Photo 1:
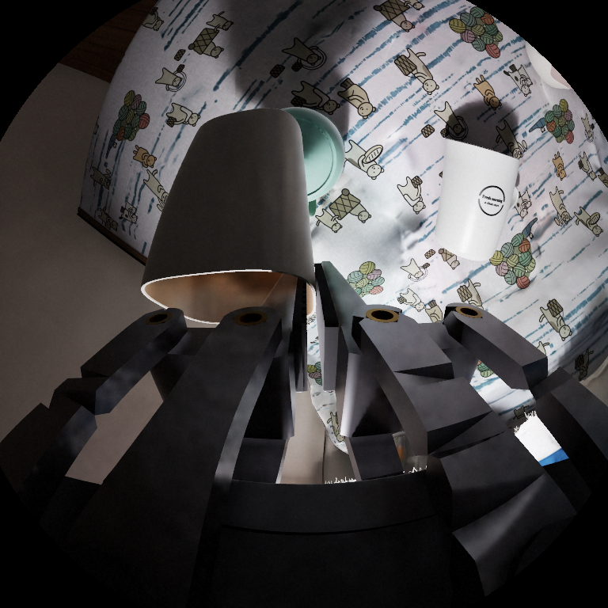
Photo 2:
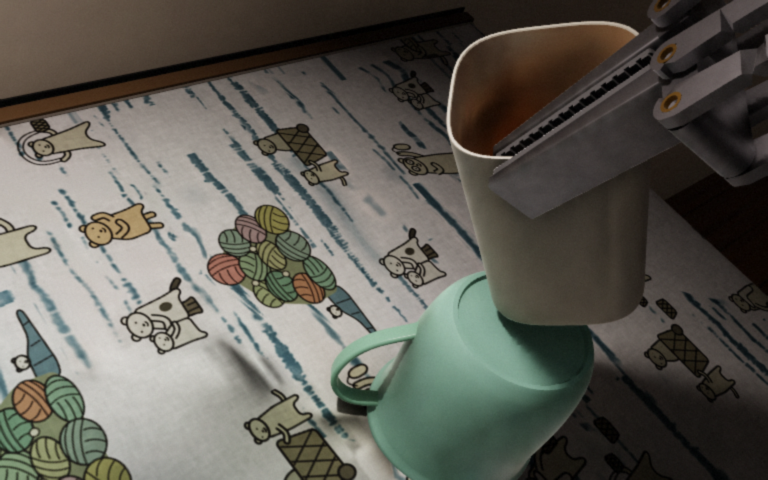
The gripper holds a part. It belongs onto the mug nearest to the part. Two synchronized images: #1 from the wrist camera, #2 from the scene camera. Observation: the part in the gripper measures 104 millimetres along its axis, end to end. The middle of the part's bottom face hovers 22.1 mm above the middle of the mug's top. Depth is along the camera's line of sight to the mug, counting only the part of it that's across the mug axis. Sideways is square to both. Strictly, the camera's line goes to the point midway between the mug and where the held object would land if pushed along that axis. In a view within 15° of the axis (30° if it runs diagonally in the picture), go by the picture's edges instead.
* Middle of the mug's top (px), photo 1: (291, 158)
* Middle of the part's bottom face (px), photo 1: (251, 151)
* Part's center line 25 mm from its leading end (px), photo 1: (247, 175)
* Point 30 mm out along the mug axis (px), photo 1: (284, 164)
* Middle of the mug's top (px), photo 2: (524, 326)
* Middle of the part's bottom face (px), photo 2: (565, 265)
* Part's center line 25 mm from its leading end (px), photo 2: (562, 230)
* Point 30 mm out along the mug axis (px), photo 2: (555, 286)
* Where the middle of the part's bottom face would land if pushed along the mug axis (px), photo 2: (543, 294)
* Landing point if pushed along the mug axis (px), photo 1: (260, 148)
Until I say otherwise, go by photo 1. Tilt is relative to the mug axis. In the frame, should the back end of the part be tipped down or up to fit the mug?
up
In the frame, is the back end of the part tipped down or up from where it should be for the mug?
down
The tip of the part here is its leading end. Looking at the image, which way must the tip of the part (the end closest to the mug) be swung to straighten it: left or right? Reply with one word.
right
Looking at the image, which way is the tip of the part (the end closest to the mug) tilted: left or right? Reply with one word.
left
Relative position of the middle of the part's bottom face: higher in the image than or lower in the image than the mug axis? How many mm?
Higher, 8.7 mm
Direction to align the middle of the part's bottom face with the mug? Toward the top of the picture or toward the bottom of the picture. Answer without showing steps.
Down
